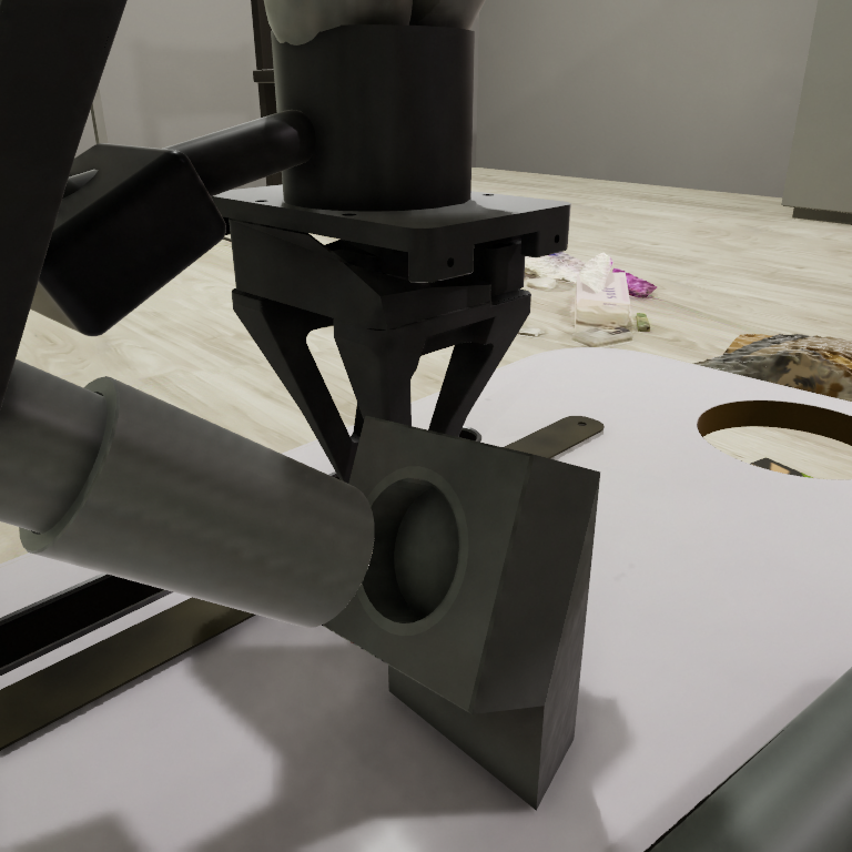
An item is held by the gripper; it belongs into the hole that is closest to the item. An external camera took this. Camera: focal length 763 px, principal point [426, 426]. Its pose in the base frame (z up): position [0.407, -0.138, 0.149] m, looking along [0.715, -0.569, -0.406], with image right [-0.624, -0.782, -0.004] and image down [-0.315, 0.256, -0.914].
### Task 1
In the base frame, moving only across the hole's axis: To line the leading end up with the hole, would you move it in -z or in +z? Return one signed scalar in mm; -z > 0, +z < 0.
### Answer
1

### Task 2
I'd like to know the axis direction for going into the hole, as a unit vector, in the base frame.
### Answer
[0.00, -0.89, -0.45]

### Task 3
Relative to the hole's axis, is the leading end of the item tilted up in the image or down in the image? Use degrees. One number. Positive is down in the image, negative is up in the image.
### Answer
12

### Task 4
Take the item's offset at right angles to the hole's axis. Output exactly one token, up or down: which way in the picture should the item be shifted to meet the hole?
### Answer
up

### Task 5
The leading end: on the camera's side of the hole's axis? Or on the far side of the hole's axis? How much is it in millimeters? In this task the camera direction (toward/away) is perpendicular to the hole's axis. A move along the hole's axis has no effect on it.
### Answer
camera's side, 7 mm

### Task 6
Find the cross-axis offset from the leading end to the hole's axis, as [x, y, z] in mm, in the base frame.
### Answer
[7.8, 0.3, -0.5]

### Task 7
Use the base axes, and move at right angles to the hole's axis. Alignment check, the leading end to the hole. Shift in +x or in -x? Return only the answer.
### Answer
+x

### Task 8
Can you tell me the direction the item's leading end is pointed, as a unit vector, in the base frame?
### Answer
[-0.08, -0.79, -0.61]
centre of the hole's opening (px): [405, 549]
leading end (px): [324, 553]
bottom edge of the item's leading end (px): [303, 627]
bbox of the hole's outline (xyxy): [358, 477, 459, 623]
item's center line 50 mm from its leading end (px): [52, 456]
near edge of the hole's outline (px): [458, 553]
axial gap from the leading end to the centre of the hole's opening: 27 mm
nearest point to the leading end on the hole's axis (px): [301, 538]
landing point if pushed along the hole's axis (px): [429, 562]
